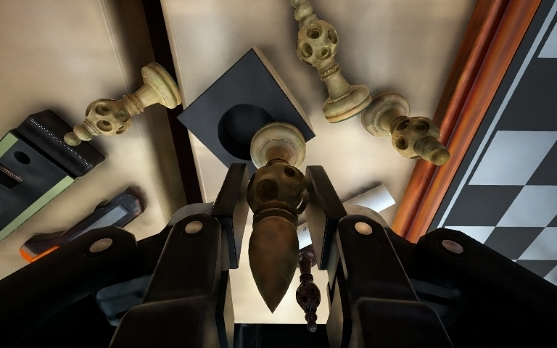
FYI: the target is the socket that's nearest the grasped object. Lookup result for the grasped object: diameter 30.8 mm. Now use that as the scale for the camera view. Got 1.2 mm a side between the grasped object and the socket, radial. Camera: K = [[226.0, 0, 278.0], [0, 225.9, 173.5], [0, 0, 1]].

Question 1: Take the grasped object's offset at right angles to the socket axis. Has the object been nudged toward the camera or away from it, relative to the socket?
Away from it
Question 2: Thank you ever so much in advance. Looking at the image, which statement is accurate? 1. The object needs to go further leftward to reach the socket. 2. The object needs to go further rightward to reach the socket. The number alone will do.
1
